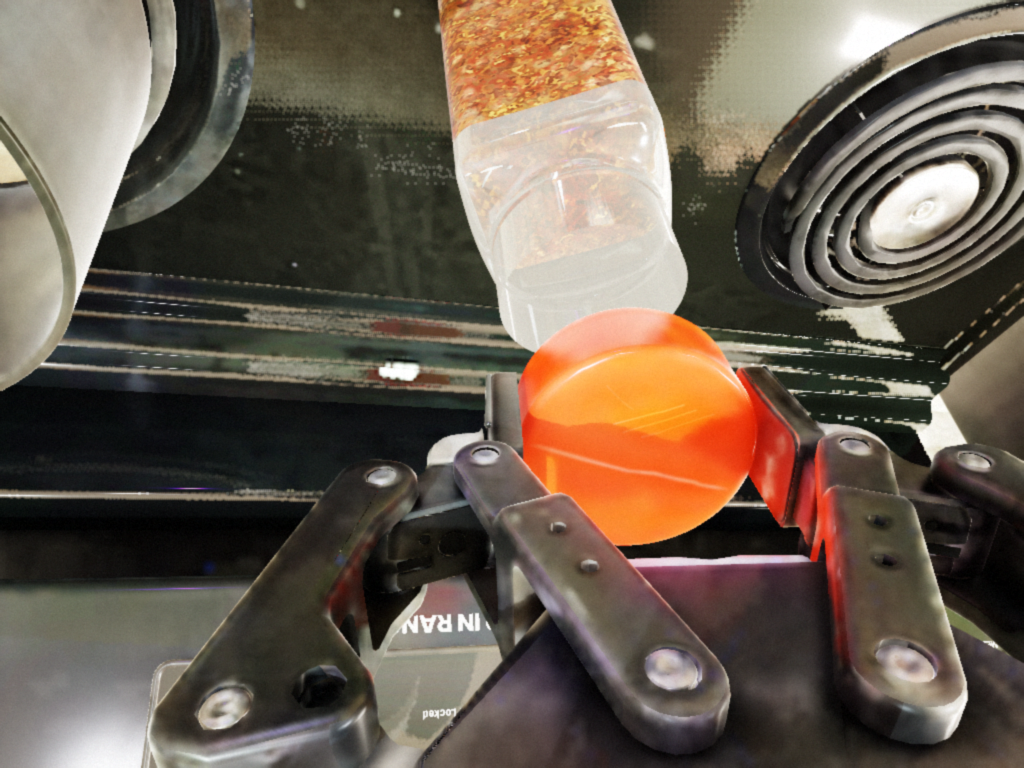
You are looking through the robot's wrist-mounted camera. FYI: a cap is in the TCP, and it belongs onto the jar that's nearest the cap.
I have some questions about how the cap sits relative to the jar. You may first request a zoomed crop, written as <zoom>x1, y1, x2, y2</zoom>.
<zoom>350, 70, 820, 540</zoom>
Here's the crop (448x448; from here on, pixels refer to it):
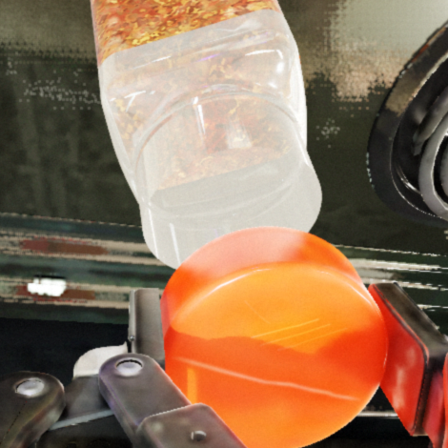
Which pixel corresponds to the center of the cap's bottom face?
(259,321)
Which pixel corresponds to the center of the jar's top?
(232,218)
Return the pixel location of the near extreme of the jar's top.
(214,152)
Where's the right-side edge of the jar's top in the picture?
(322,194)
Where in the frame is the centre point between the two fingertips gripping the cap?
(259,314)
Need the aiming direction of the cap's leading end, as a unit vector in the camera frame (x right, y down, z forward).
[-0.03, -0.49, 0.87]
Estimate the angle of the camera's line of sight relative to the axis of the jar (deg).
48.1
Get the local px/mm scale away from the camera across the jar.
2.4
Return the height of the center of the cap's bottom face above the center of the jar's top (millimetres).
27.3
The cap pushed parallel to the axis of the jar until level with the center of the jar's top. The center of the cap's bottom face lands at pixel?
(239,245)
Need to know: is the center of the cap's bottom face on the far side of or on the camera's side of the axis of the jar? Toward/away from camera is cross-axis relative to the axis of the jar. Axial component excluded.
Far side
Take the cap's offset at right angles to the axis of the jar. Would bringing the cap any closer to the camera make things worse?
No
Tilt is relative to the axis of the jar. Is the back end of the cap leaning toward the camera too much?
Yes
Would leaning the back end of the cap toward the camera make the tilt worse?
Yes
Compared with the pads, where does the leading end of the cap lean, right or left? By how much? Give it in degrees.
0.2° left
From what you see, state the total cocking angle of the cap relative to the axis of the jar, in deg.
24.5
